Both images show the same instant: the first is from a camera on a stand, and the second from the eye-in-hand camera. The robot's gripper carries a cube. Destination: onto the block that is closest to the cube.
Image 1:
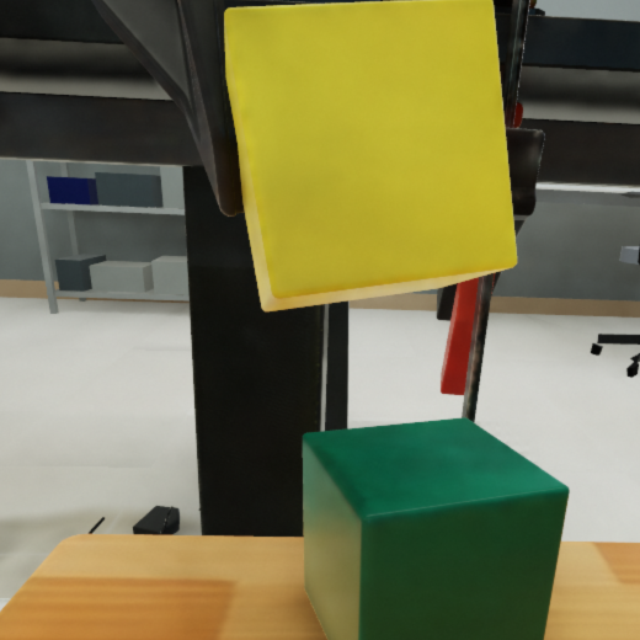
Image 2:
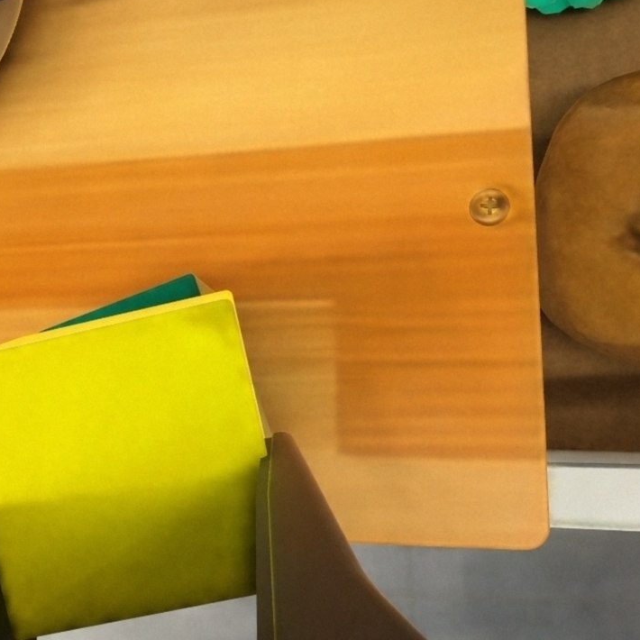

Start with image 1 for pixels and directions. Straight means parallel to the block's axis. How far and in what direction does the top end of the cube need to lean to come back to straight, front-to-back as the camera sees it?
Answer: 10.4° toward the camera

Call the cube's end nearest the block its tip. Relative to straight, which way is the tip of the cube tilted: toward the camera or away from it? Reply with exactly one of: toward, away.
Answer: toward

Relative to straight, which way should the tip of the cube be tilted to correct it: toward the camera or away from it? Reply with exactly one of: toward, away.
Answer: away

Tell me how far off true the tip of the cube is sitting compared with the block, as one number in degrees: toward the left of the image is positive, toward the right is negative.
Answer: -11.0°

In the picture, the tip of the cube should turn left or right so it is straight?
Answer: left

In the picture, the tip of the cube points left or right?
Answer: right

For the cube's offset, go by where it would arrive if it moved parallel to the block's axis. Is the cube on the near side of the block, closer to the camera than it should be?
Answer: No

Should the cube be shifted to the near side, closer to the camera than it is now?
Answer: Yes

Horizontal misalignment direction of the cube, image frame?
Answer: left

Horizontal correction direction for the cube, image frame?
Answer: right

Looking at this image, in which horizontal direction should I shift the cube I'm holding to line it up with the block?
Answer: To the right.
